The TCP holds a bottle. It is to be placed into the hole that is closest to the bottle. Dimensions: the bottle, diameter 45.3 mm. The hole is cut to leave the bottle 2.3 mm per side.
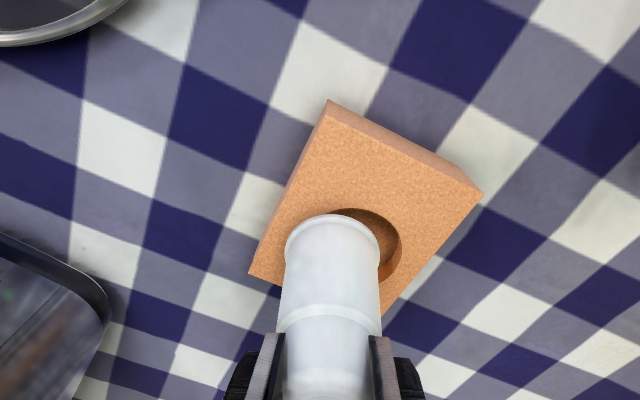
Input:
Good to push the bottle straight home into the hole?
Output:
Not yet. Shift the bottle 9 mm to the right. Then guide it straight in.
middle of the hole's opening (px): [350, 252]
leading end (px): [331, 253]
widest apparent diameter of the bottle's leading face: 94 px
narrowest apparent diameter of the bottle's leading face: 75 px
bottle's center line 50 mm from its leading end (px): [328, 344]
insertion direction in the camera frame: [0.05, -0.47, 0.88]
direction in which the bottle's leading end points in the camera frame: [0.06, -0.48, 0.88]
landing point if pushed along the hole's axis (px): [332, 251]
